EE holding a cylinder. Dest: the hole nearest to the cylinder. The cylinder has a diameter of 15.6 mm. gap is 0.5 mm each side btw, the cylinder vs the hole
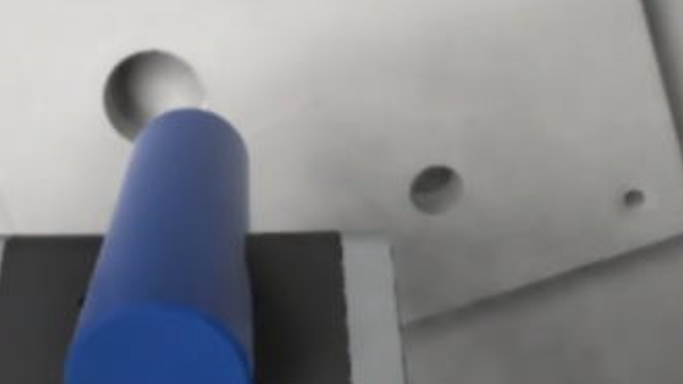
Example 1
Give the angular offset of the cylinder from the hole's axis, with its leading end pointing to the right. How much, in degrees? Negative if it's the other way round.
0.1

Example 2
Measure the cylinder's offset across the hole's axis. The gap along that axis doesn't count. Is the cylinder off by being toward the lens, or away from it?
Toward the lens, 2.7 mm.

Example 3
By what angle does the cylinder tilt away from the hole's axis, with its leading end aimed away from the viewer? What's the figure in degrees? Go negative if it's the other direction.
0.0
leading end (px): (190,163)
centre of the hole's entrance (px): (154,100)
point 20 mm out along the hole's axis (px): (142,143)
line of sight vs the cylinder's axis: 22.2°
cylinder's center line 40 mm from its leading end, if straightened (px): (167,327)
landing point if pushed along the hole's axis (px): (199,93)
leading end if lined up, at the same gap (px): (134,170)
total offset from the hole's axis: 7.5 mm
